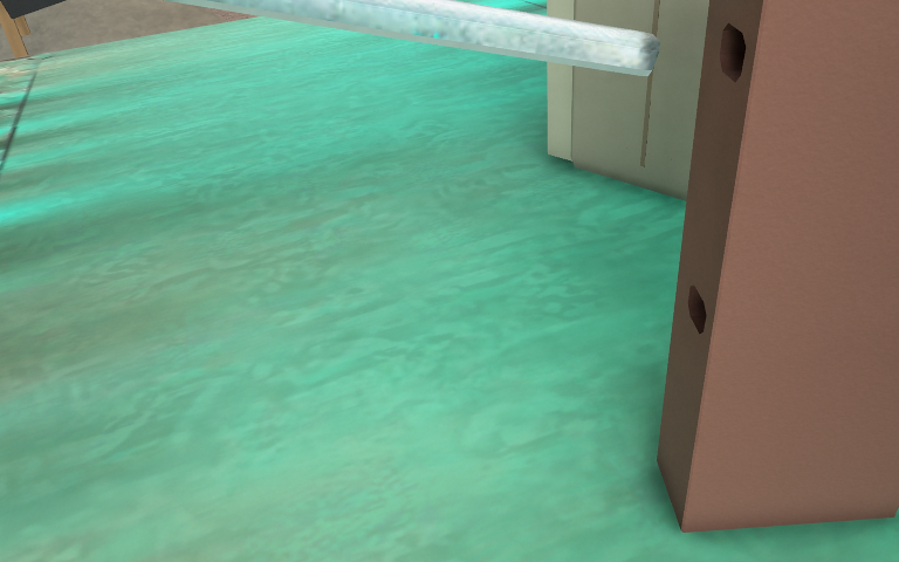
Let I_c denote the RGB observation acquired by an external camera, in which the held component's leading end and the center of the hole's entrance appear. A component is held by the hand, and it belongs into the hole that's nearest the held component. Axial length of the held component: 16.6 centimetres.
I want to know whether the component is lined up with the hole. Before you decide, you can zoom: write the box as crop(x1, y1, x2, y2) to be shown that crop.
crop(470, 0, 880, 410)
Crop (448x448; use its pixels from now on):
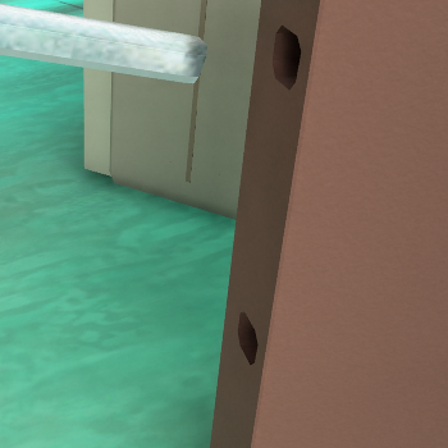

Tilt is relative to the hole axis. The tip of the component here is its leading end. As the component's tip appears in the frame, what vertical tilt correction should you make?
Tip tilted up

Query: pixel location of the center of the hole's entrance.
(285, 57)

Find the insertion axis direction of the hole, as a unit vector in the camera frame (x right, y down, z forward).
[1.00, -0.08, -0.03]

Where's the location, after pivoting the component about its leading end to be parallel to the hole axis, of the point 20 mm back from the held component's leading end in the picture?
(83, 71)

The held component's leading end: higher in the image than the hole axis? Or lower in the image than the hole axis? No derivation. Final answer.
Higher

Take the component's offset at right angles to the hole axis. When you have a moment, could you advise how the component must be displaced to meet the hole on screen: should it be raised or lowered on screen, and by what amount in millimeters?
Lowered, 0.9 mm

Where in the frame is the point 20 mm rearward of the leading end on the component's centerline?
(86, 42)

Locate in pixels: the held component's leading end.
(196, 60)

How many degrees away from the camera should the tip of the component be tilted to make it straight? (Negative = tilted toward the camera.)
-5°

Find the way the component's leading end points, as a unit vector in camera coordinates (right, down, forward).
[0.99, 0.12, 0.12]

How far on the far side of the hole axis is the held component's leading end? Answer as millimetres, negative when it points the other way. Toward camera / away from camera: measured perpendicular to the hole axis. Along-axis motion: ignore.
6.5

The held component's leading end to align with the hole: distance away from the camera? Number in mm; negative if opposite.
-6.5

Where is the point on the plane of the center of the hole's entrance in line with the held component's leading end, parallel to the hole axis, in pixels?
(271, 53)
